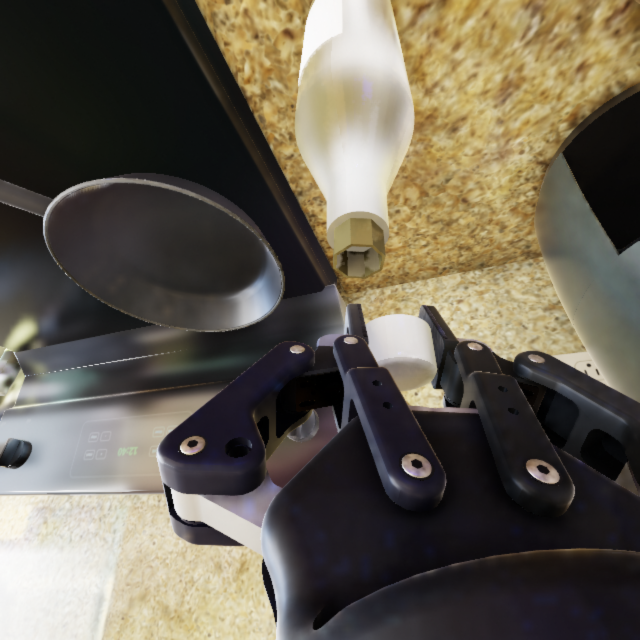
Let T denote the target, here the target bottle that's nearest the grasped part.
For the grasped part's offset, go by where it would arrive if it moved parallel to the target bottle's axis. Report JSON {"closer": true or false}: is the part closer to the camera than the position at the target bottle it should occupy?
{"closer": false}

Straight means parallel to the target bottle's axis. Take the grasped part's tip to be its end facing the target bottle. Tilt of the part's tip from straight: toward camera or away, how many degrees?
Away, 4°

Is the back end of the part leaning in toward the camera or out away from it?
toward

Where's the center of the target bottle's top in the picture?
[358, 262]

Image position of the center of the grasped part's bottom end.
[394, 335]

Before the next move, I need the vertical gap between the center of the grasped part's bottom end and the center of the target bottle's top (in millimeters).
34.8

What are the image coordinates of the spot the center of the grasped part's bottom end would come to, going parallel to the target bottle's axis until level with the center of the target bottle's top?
[388, 273]
